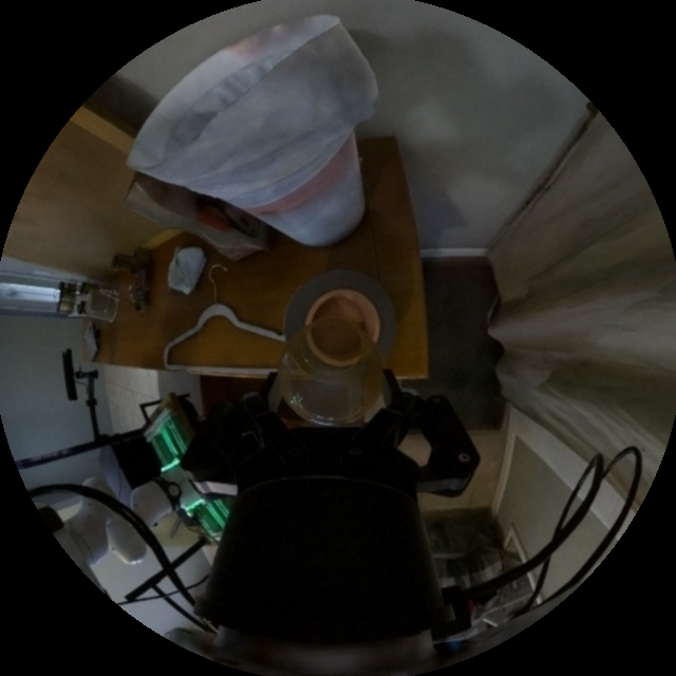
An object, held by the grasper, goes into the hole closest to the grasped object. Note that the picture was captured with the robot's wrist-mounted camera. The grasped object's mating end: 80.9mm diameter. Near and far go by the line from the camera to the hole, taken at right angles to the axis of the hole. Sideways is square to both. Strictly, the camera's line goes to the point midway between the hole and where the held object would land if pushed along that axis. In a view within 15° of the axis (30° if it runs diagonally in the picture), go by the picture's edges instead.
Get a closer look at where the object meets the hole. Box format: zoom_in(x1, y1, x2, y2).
zoom_in(250, 230, 460, 440)
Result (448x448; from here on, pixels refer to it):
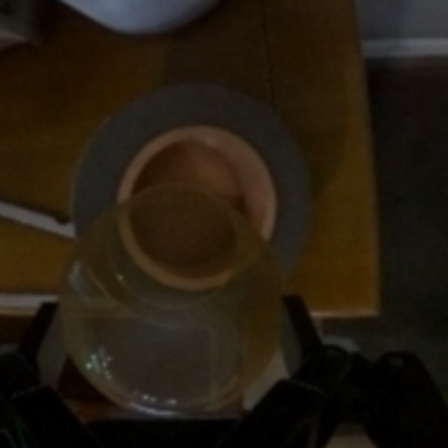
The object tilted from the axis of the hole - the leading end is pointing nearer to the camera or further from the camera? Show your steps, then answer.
Leading end at [173, 247]
50 mm back along its center line: [172, 286]
If it were straight, that would be at [199, 267]
The difference has a component of 13.7 px nearer to the camera
At about 2.23 px/mm, that's 13.7 / 2.23 = 6.1 mm
Its tail end leans asin(6.1 / 50) = 7° that way, so its leading end points further from the camera
Final answer: further
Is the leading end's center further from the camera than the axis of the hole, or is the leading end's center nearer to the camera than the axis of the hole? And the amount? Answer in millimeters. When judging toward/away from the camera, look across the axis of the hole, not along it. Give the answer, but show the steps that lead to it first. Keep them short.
Leading end at [173, 247], hole at [199, 209]
Gap along the axis ≈ 34.7 mm
Pushed straight in, it lands at [160, 237]
Its miss has a component of 20.9 px nearer to the camera
Scale that way ≈ 1.64 px/mm
Offset = 20.9 / 1.64 = 12.7 mm
Final answer: 12.7 mm nearer
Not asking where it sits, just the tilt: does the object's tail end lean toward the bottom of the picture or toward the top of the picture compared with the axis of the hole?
down
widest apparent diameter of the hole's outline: 142 px
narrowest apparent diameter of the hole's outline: 136 px
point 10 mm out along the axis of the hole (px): [204, 210]
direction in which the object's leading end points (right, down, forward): [-0.01, -0.30, 0.95]
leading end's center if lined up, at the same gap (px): [217, 215]
